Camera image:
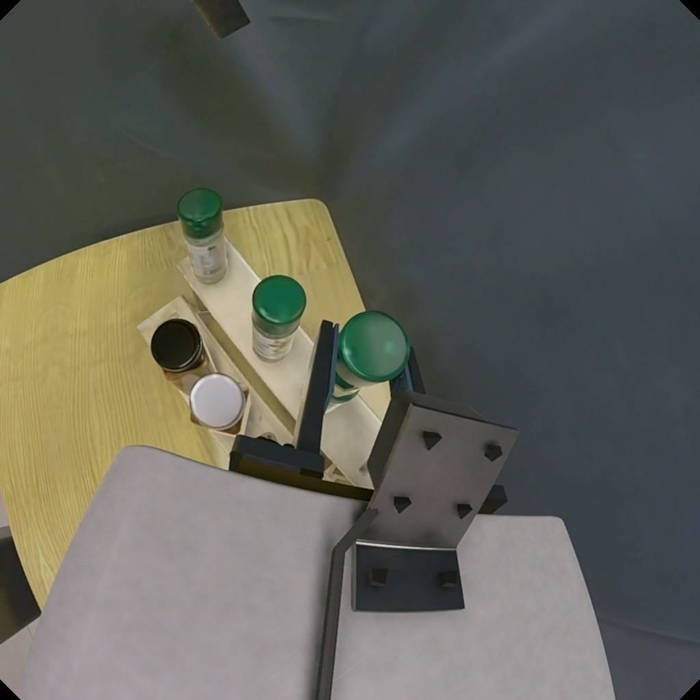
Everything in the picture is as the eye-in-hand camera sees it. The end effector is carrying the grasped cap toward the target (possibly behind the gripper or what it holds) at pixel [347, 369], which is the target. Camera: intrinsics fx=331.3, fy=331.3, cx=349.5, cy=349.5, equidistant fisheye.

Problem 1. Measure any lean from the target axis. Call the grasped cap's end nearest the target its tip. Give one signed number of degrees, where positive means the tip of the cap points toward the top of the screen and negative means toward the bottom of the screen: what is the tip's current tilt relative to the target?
4.2
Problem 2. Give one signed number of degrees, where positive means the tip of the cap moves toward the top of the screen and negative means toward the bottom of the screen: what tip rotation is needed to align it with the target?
-4.2
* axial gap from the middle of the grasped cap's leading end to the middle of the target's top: 31.0 mm
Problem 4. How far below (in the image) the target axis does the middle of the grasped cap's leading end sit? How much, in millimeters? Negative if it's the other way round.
0.0
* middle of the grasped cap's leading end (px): [362, 355]
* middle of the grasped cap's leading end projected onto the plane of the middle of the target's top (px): [347, 369]
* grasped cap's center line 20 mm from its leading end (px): [374, 346]
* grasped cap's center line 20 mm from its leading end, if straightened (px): [375, 343]
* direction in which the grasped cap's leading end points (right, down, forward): [-0.26, 0.23, 0.94]
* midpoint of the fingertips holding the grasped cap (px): [363, 347]
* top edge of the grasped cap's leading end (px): [362, 324]
